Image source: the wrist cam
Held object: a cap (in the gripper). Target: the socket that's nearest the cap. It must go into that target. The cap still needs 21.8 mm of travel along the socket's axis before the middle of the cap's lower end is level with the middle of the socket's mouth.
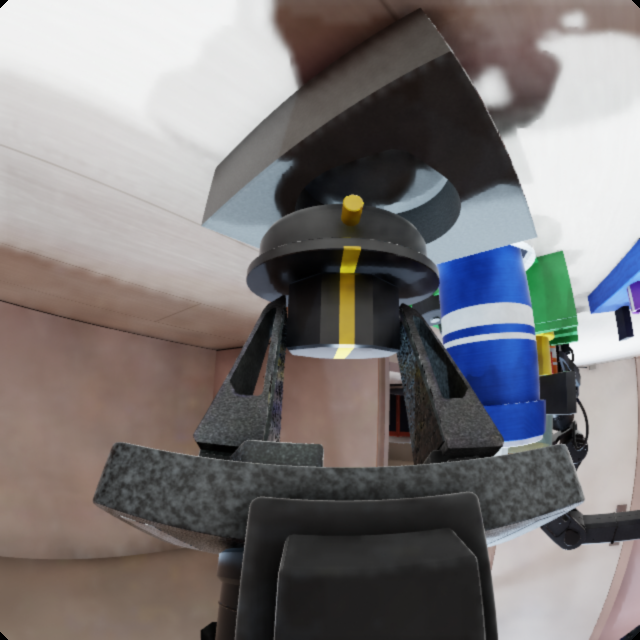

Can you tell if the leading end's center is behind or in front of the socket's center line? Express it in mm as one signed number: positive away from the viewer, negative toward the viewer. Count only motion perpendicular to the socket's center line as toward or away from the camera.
-10

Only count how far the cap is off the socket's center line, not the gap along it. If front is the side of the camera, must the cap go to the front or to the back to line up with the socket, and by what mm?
To the back, 10 mm.

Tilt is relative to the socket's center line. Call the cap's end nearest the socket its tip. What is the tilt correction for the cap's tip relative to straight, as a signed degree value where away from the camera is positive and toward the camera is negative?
+2.5°

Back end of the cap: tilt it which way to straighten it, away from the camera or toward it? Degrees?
Toward the camera, 2.5°
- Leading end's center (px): (343, 246)
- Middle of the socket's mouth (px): (378, 216)
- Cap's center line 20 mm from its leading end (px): (342, 290)
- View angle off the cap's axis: 63.9°
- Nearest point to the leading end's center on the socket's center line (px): (381, 255)
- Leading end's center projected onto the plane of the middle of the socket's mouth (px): (342, 205)
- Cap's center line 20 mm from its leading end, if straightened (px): (342, 289)
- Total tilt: 2.5°
